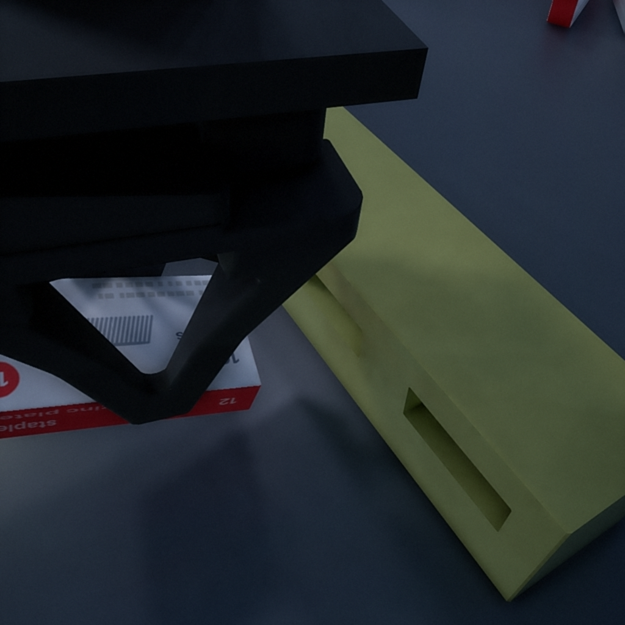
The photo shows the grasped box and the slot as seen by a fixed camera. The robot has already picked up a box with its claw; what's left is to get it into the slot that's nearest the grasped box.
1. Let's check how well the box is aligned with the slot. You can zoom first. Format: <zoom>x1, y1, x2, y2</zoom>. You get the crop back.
<zoom>40, 210, 400, 570</zoom>
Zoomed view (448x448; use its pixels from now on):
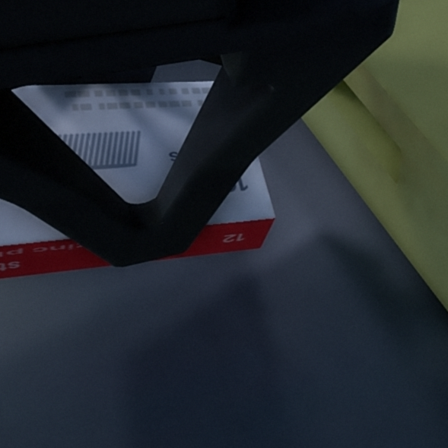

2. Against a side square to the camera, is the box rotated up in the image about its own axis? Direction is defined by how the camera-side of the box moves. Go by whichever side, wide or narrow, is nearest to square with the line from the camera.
yes

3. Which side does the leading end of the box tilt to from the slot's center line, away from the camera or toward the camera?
away

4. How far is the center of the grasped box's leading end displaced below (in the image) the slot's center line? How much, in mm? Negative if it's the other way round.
-0.1

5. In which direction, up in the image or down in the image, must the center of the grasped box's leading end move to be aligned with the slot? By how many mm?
down, 0.1 mm

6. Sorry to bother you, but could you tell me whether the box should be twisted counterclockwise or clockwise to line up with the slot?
Counterclockwise

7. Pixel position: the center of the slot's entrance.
(354,112)

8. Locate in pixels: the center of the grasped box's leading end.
(248,162)

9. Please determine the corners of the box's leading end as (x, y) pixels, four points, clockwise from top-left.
(237,79), (276,218), (261,249), (225,114)

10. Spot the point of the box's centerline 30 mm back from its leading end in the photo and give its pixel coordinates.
(107,171)

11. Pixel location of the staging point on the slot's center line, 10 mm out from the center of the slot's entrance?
(316,130)

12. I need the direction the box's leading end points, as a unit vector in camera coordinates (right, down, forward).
[0.91, -0.05, 0.42]

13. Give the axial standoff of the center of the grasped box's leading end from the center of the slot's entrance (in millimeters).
27.2 mm

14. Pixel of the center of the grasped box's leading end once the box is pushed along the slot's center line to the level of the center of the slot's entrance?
(354,111)

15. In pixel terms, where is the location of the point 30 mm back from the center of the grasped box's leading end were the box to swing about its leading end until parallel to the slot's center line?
(119,223)
